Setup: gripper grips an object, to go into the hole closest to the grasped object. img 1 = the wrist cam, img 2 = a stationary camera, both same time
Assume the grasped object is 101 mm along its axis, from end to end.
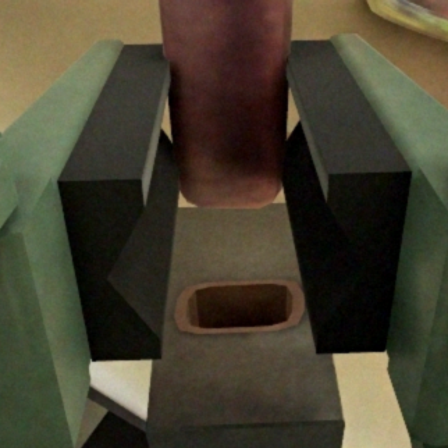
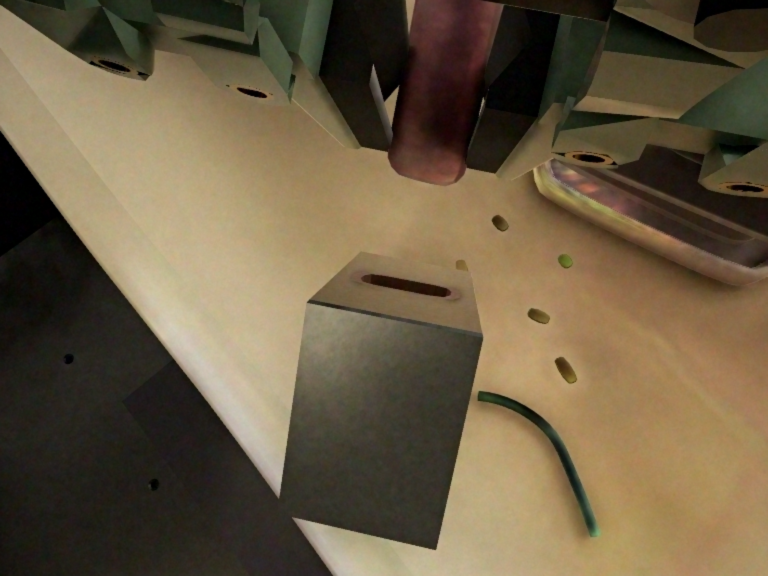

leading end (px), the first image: (234, 200)
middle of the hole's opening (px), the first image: (239, 305)
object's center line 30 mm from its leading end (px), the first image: (229, 32)
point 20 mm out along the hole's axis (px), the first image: (236, 227)
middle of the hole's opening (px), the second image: (406, 285)
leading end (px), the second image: (424, 182)
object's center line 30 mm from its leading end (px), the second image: (451, 44)
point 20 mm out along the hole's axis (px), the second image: (421, 200)
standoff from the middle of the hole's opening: 24.0 mm
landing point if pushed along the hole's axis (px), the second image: (406, 282)
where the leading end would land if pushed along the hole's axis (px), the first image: (238, 296)
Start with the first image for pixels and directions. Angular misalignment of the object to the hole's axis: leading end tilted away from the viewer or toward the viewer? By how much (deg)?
0°
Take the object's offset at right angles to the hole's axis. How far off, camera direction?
2.6 mm too far from the camera.
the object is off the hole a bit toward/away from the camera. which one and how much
away, 2.6 mm
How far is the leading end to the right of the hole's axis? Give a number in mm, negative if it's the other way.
-0.2
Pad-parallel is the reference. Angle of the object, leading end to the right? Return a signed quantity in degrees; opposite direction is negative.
1
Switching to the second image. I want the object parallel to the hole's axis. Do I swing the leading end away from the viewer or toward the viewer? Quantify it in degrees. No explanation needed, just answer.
0°
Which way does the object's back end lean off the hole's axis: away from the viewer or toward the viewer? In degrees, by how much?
0°
